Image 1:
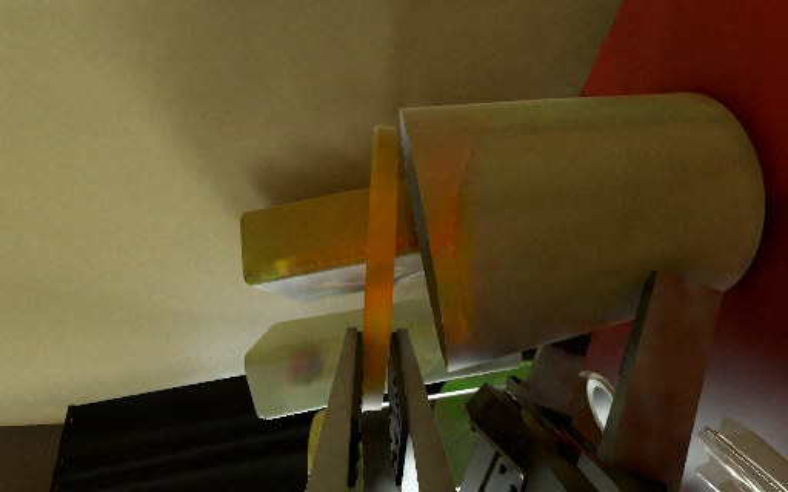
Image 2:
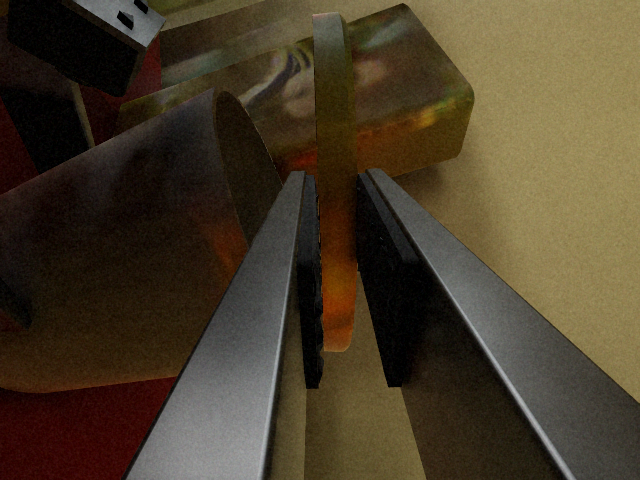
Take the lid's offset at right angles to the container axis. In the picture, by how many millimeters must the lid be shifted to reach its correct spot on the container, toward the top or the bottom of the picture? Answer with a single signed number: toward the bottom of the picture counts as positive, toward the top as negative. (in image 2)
+7 mm
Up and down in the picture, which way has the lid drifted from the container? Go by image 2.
Up
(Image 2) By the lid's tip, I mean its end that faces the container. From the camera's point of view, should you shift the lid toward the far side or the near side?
The far side
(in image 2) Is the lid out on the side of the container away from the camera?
No
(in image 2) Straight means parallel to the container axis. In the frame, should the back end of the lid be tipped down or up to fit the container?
up
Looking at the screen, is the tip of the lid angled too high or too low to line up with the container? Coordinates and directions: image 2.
Too high
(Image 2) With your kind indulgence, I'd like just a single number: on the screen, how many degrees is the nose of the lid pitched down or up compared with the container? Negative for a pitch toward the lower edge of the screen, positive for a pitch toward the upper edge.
+15°
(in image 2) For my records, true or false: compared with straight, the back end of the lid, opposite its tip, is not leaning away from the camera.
False
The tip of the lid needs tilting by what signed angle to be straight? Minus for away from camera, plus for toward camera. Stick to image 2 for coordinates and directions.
-4°
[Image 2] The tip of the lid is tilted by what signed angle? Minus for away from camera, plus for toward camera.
+4°
